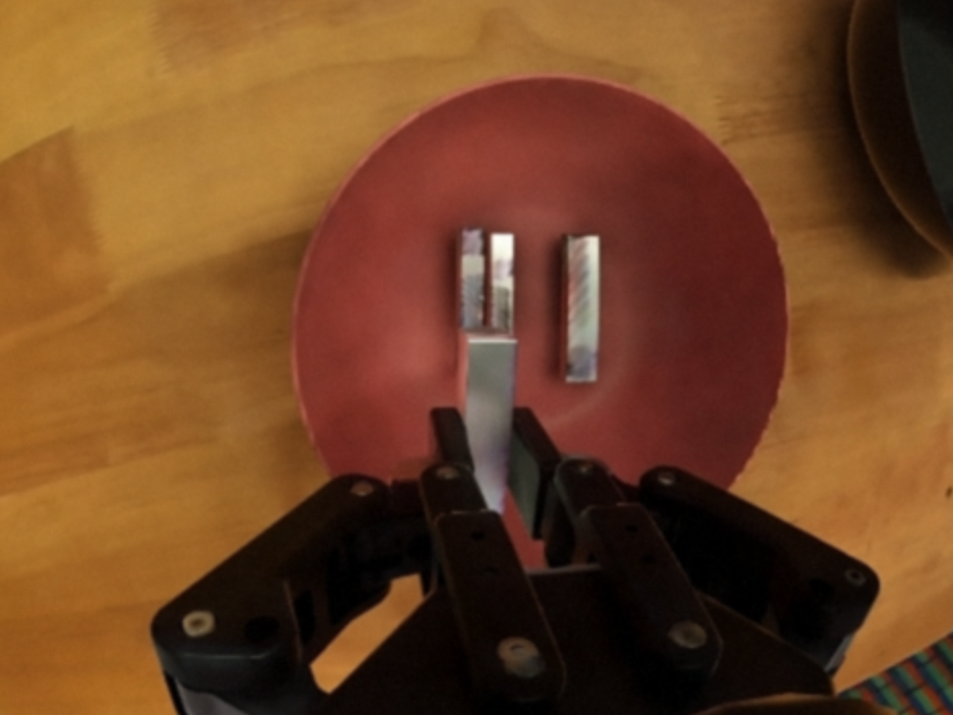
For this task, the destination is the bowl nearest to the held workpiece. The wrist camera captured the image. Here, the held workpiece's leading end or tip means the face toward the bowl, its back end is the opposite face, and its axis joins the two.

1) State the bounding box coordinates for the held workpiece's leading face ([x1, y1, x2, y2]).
[450, 325, 504, 513]

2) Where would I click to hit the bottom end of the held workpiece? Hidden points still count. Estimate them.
[477, 424]

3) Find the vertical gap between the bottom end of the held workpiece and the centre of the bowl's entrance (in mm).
11.9 mm

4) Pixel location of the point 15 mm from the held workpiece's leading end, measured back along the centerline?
[486, 445]

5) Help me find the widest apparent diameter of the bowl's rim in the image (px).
509 px

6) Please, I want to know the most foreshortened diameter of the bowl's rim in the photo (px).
483 px

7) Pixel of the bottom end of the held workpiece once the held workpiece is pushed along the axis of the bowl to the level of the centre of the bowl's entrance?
[471, 411]

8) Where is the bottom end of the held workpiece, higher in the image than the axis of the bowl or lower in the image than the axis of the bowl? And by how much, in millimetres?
Lower, 19.1 mm

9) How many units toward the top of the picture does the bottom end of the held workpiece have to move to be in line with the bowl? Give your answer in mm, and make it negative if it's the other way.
+19.1

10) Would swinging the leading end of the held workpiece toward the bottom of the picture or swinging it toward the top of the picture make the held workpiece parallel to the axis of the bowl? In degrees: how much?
0 degrees

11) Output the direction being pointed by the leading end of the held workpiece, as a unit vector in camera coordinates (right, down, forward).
[0.03, -0.38, 0.93]

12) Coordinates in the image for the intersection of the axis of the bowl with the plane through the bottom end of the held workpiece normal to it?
[582, 364]

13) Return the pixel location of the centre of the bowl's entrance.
[570, 354]

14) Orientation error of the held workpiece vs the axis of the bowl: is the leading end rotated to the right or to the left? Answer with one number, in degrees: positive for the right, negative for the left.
-2

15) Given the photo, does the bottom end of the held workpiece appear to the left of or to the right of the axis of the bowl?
Left

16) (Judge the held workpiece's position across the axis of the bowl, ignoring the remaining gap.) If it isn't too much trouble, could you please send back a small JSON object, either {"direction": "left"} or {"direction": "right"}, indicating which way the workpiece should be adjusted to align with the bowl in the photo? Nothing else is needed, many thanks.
{"direction": "right"}
